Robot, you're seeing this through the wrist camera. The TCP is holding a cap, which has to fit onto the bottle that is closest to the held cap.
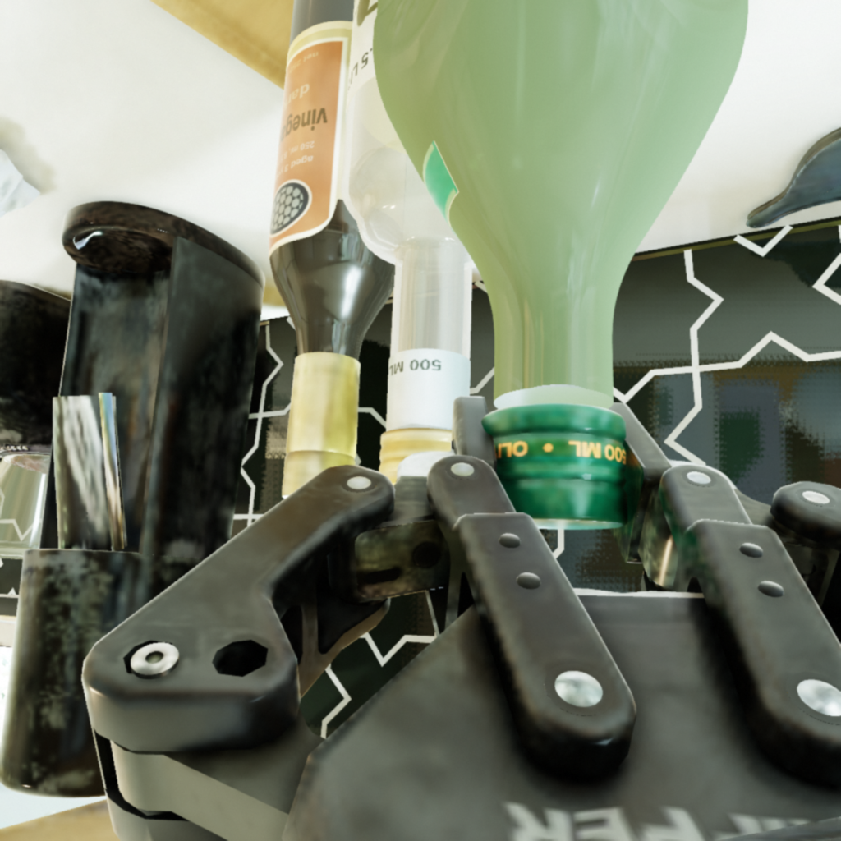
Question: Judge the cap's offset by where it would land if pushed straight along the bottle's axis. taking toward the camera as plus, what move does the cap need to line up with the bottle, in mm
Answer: +4 mm
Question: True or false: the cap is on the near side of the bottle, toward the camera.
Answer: False
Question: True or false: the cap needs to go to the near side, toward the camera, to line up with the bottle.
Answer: True
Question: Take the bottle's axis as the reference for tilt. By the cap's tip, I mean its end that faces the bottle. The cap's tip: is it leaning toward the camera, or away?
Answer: toward
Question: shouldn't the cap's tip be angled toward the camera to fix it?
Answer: no
